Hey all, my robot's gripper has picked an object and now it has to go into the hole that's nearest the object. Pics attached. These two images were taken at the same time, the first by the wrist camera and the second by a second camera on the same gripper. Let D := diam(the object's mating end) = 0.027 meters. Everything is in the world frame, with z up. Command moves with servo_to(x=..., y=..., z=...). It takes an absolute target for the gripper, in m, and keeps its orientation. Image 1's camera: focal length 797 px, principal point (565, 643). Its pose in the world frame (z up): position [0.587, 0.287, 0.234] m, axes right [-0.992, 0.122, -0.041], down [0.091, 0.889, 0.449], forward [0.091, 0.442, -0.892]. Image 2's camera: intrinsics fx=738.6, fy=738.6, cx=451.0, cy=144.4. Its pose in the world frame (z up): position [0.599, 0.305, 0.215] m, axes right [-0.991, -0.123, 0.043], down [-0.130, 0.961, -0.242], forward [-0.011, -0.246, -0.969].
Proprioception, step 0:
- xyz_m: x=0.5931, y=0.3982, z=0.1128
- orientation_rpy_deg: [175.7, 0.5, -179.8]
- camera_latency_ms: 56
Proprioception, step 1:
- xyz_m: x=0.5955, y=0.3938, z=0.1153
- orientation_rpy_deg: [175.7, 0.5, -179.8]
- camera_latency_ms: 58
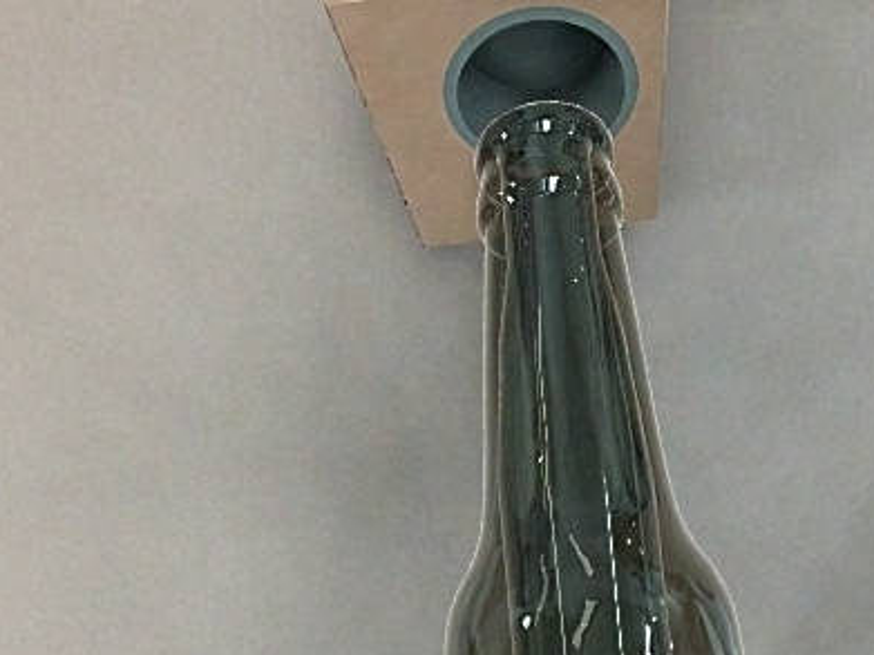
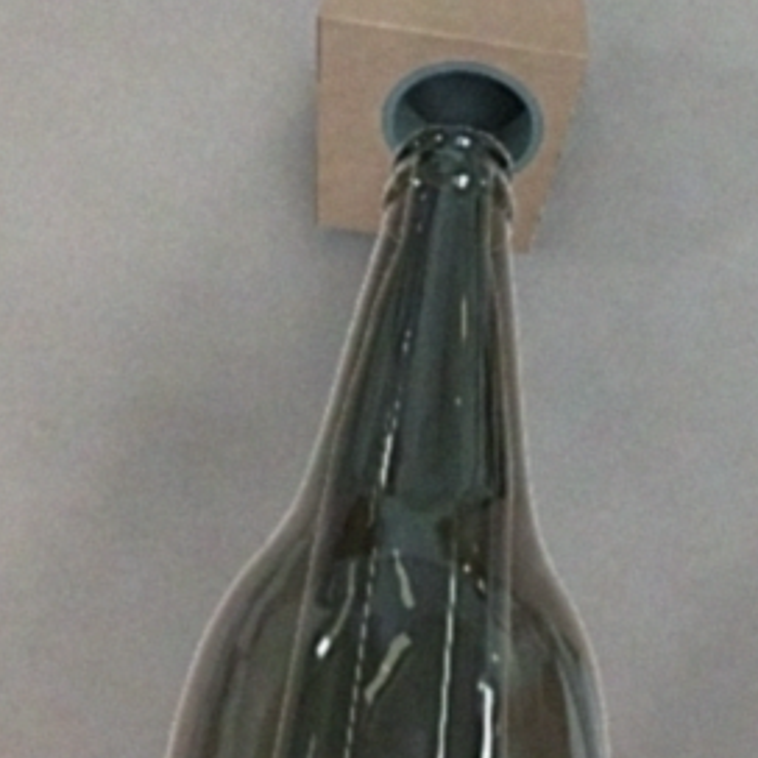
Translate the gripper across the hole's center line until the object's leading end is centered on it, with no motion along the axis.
servo_to(x=0.5946, y=0.3901, z=0.1207)
